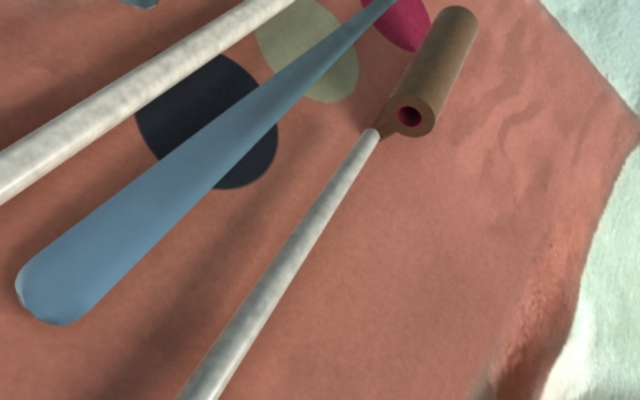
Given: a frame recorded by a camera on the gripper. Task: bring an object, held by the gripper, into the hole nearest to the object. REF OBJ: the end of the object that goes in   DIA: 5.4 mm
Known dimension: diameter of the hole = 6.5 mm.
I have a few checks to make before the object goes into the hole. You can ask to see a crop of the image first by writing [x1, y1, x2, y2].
[310, 100, 440, 230]
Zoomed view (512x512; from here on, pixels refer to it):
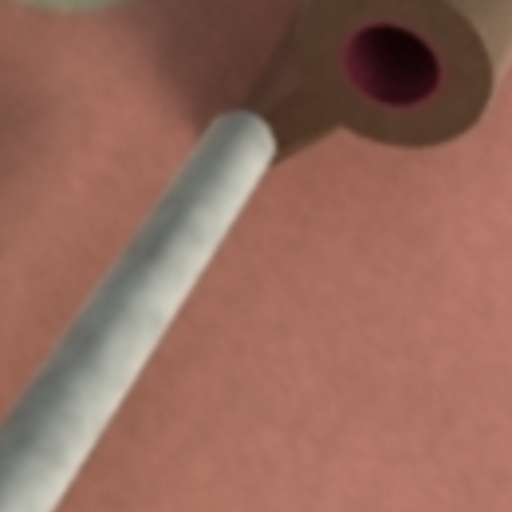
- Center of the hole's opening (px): [391, 65]
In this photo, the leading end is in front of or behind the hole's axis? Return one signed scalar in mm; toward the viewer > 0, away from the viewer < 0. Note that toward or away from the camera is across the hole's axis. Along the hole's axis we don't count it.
-4
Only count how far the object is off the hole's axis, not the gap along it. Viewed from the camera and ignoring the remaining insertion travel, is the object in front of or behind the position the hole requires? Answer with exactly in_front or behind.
behind
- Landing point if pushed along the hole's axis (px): [285, 66]
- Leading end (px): [247, 132]
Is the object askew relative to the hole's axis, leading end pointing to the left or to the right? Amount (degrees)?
Right, 3 degrees
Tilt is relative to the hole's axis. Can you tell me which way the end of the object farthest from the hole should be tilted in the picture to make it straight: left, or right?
Right
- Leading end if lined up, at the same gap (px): [356, 134]
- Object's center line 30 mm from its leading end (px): [48, 431]
